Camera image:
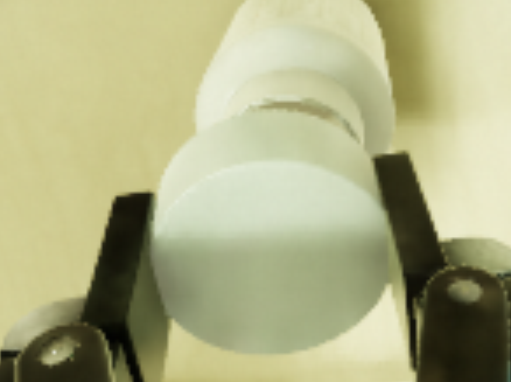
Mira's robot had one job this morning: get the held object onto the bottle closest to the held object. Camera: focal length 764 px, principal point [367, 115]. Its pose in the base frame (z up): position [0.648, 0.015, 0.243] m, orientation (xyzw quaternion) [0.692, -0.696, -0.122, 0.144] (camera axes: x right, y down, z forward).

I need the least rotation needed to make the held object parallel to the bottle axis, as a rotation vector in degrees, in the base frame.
[-6, 7, 0]

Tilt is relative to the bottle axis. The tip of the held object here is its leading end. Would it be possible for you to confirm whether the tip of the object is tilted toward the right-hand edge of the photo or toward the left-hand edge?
It is tilted toward the left-hand edge.

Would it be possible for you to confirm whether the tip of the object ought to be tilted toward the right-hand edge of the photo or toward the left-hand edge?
It ought to be tilted toward the right-hand edge.

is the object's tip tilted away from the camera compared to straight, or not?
no

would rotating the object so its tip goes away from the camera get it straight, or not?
yes

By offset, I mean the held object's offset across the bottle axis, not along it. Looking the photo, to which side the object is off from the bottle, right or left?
Left

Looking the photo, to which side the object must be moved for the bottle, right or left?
Right

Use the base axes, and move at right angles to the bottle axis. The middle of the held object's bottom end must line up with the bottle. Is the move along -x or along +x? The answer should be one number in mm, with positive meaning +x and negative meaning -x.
0.0

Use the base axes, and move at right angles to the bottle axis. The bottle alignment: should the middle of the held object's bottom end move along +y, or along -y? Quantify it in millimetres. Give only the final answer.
-y, 2.2 mm

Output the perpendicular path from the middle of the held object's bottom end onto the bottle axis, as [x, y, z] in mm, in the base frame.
[0.0, -2.2, 0.0]
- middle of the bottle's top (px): [288, 166]
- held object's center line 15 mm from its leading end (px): [274, 255]
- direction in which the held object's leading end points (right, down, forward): [-0.14, -0.47, 0.87]
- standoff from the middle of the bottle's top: 18.7 mm
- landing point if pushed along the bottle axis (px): [279, 167]
